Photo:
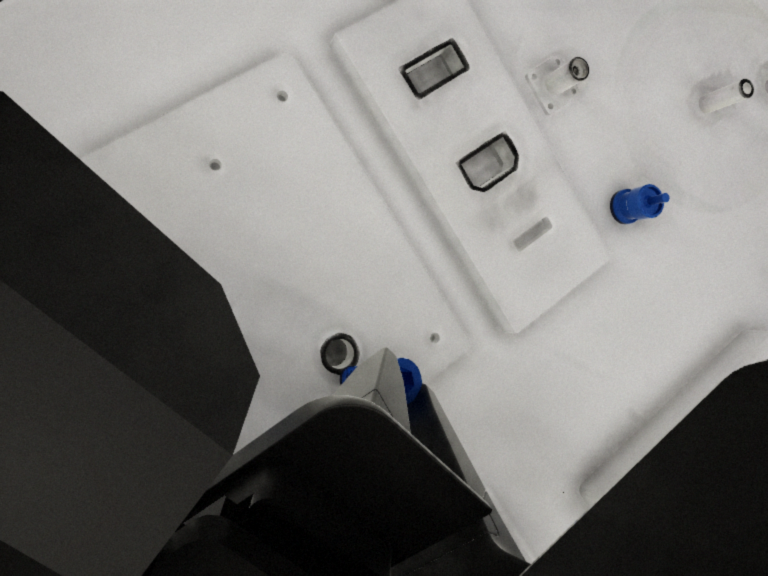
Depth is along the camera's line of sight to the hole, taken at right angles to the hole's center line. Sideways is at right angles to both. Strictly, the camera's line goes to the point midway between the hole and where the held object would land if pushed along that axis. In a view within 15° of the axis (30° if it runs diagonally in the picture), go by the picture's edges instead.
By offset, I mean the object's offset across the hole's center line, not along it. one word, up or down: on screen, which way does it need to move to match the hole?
up

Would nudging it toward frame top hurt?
No

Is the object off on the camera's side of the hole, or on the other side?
the other side

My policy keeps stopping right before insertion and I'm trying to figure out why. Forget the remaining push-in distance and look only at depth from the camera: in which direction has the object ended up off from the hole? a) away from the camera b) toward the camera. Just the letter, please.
a

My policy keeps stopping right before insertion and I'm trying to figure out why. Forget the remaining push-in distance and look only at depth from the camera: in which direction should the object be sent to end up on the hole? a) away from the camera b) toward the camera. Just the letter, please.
b

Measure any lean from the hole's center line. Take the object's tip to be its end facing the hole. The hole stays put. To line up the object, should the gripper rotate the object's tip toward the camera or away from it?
Rotate the tip 12° away from the camera.

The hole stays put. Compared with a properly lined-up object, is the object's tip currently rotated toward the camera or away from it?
The tip is rotated 12° toward the camera.

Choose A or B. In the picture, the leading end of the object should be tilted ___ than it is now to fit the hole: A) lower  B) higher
B

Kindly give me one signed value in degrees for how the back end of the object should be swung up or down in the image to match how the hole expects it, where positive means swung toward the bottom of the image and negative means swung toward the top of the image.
+10°

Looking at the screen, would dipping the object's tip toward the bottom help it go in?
No
